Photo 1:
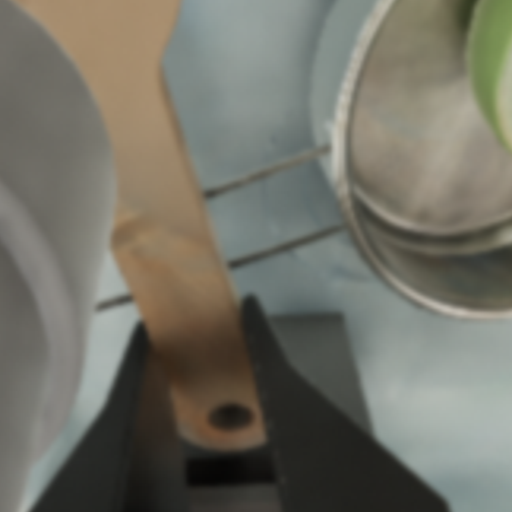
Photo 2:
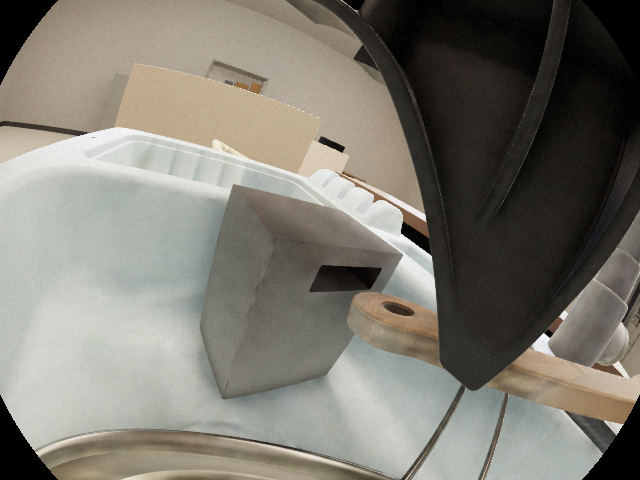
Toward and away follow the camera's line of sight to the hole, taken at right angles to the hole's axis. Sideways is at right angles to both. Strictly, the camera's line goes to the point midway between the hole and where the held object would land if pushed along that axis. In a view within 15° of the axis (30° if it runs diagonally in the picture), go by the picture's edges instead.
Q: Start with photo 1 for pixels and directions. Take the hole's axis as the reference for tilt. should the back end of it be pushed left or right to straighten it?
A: right
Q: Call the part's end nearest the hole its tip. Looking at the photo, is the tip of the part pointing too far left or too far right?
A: It's pointing too far right.
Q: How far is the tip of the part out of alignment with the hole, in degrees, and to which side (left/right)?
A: 13 degrees, right
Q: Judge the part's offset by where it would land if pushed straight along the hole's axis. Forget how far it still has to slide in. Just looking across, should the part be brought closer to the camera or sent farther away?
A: closer
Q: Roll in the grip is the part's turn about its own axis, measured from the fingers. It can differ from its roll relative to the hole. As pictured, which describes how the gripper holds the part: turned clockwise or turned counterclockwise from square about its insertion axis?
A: It's held turned clockwise from square.
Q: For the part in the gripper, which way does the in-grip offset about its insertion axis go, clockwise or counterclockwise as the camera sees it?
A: clockwise
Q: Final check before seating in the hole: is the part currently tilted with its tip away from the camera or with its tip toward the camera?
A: It is tilted with its tip 16° away from the camera.
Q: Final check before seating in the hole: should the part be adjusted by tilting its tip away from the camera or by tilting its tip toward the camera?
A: It should be adjusted by tilting its tip 16° toward the camera.
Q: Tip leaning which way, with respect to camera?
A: Away from the camera.
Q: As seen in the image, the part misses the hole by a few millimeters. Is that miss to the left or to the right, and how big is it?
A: To the left, 1 mm
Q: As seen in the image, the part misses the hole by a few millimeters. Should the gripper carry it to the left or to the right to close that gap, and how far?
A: To the right, 1 mm
